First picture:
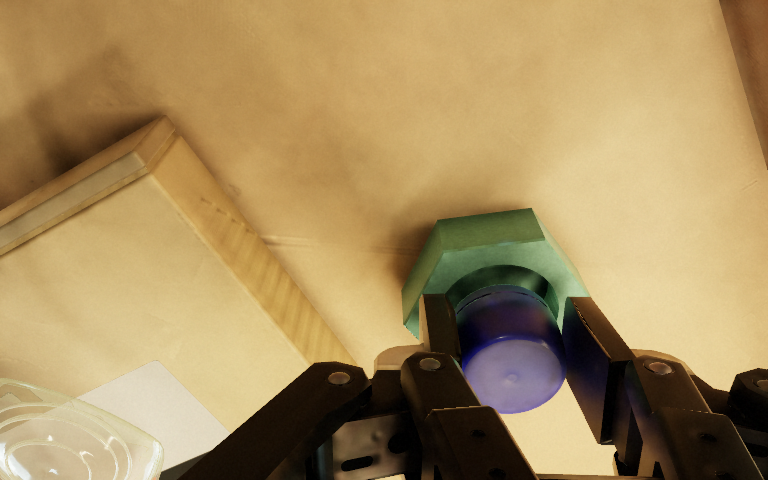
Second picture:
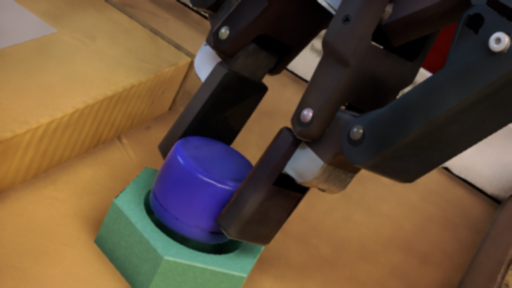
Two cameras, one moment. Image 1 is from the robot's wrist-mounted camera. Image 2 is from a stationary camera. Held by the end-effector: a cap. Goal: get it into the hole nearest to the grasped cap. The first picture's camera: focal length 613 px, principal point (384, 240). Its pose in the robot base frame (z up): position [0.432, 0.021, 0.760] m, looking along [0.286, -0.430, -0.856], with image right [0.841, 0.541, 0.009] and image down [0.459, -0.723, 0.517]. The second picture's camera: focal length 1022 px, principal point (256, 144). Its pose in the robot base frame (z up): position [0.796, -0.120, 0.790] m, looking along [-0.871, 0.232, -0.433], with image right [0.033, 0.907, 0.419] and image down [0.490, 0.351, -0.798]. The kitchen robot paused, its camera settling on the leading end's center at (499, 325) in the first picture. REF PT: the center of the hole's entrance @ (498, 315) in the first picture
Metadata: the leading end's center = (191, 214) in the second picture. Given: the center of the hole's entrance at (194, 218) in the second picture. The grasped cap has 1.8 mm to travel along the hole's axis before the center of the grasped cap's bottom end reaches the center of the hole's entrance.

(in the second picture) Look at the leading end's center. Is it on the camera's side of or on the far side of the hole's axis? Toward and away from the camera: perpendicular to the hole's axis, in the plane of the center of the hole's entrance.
Camera's side
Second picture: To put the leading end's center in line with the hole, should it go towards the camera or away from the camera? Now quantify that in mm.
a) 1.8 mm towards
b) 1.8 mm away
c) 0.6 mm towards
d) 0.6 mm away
b
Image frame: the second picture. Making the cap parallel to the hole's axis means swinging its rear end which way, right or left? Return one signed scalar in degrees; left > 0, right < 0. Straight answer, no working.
-1
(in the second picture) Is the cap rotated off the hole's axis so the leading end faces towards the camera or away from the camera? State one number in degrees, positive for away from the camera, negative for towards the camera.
-1
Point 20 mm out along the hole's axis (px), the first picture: (510, 362)
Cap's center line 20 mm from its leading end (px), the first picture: (510, 373)
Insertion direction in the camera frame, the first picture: [-0.01, -0.52, 0.86]
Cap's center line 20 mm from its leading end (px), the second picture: (216, 164)
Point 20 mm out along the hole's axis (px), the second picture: (219, 169)
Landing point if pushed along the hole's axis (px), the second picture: (189, 219)
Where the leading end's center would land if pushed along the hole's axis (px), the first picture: (498, 321)
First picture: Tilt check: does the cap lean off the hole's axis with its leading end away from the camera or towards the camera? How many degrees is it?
Away, 1°
